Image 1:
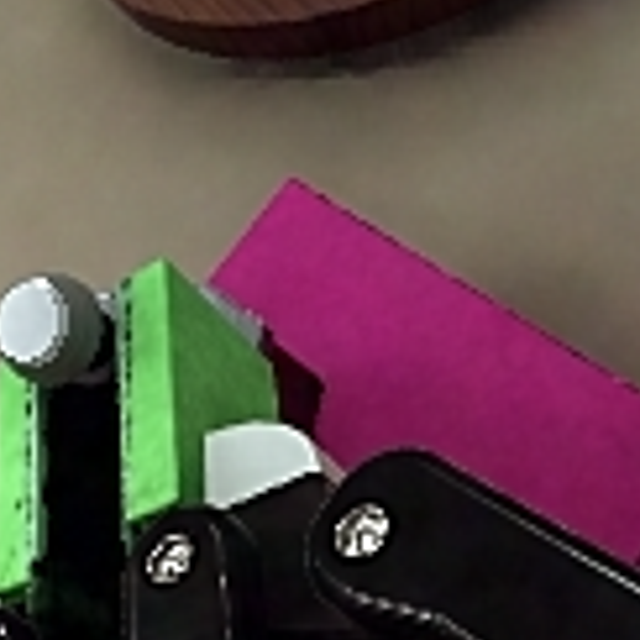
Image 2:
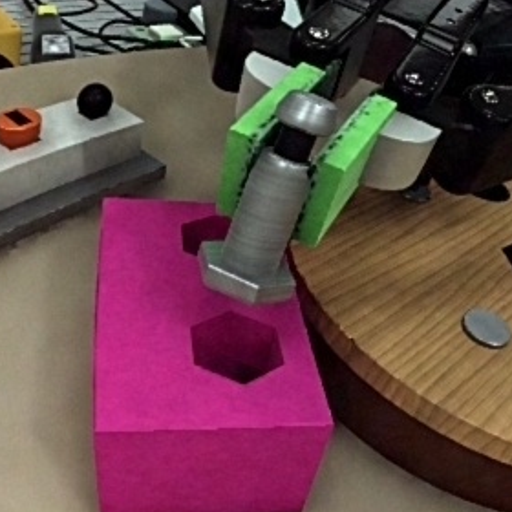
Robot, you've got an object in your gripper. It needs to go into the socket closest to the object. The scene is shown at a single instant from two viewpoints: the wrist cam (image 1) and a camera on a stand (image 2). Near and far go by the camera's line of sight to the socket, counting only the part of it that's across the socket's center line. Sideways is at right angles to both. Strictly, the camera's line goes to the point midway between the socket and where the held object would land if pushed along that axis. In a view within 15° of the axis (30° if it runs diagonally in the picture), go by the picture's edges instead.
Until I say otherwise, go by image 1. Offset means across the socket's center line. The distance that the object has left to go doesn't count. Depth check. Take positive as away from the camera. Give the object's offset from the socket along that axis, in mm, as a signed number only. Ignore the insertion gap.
-1.9

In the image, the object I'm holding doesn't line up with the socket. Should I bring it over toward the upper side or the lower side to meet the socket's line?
lower

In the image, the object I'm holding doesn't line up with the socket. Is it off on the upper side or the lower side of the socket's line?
upper

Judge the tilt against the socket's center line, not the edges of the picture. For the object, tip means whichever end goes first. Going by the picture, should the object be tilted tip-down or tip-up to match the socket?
tip-down

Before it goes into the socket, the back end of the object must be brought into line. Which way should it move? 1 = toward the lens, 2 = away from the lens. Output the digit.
2

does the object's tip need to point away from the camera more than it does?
no
